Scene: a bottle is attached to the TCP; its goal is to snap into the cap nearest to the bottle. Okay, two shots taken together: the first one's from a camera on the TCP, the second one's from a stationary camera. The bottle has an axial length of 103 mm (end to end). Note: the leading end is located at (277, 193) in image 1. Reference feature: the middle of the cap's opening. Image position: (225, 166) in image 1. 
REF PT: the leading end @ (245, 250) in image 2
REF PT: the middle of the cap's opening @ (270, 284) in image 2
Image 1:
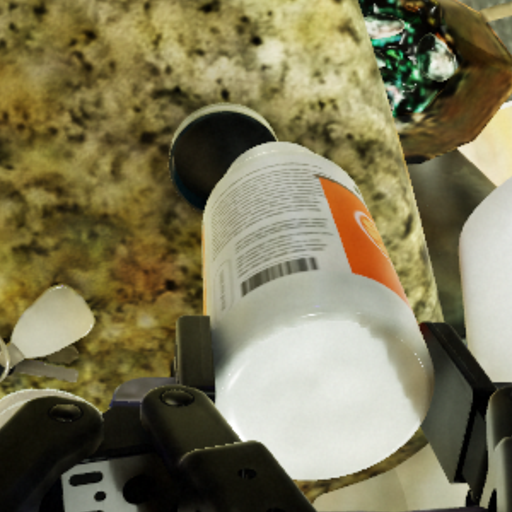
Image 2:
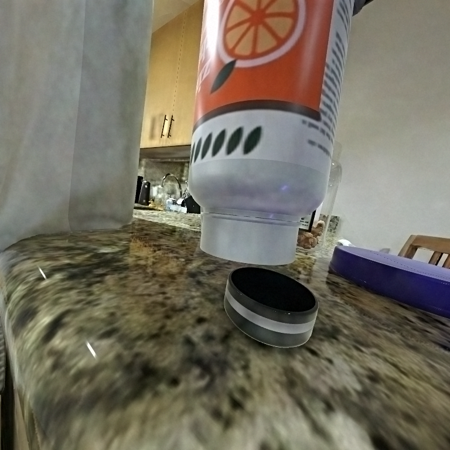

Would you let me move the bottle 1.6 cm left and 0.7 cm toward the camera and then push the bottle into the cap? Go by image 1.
No. Swing the bottle's rear end 5° toward the camera, pivoting on its leading end. Then make that move, and push it straight in.
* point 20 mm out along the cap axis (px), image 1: (227, 185)
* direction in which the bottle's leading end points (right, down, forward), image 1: [0.00, -0.56, 0.83]
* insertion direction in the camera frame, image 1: [0.02, -0.48, 0.88]
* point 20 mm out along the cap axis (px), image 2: (279, 242)
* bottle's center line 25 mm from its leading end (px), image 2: (252, 188)
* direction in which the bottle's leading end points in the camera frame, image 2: [-0.11, 0.99, 0.06]
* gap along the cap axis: 1.6 cm
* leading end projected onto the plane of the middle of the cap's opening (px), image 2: (238, 286)
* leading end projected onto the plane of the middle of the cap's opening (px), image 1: (273, 177)
